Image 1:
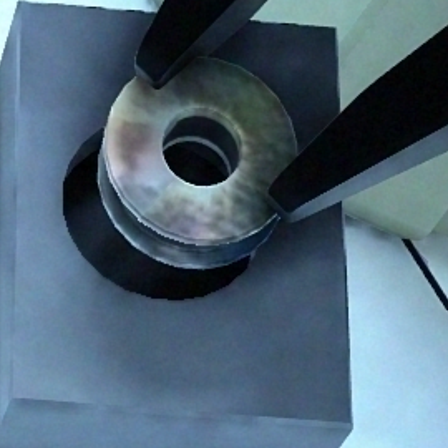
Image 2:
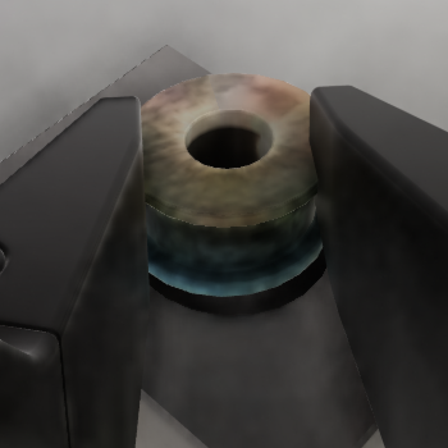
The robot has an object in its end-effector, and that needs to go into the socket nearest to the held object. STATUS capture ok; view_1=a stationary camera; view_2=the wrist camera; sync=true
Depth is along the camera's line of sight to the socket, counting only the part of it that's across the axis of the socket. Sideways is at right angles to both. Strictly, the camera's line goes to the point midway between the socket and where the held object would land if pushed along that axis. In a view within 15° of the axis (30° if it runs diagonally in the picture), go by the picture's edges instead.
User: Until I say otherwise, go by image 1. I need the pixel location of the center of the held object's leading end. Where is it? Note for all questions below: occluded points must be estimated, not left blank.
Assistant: [190, 177]

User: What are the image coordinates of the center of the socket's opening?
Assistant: [163, 206]

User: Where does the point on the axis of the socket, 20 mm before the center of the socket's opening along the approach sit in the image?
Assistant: [197, 130]

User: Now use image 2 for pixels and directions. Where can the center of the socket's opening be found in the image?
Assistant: [227, 225]

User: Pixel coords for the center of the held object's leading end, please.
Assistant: [227, 217]

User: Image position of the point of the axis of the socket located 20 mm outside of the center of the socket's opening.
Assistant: [239, 102]

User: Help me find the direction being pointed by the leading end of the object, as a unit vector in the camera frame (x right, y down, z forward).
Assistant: [0.09, 0.80, 0.59]

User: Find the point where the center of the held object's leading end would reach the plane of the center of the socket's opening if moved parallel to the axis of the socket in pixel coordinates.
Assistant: [224, 244]

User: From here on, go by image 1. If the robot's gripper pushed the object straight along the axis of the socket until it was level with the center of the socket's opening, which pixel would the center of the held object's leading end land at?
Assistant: [182, 195]

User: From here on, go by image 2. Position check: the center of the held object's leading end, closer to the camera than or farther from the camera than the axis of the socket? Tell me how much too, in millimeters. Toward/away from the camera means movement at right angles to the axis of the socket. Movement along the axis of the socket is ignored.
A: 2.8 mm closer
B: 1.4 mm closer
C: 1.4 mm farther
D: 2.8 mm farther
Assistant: A

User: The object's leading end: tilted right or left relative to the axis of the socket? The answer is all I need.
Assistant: Right

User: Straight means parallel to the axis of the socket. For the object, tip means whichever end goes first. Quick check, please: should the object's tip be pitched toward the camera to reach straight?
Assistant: No

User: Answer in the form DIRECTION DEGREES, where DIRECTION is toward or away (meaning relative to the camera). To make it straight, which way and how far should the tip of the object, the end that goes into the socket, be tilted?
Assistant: away 5

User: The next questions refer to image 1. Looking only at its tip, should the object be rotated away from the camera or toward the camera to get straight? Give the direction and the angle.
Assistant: Toward the camera, 8°

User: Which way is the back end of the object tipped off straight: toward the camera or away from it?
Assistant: The back end is tipped toward the camera.
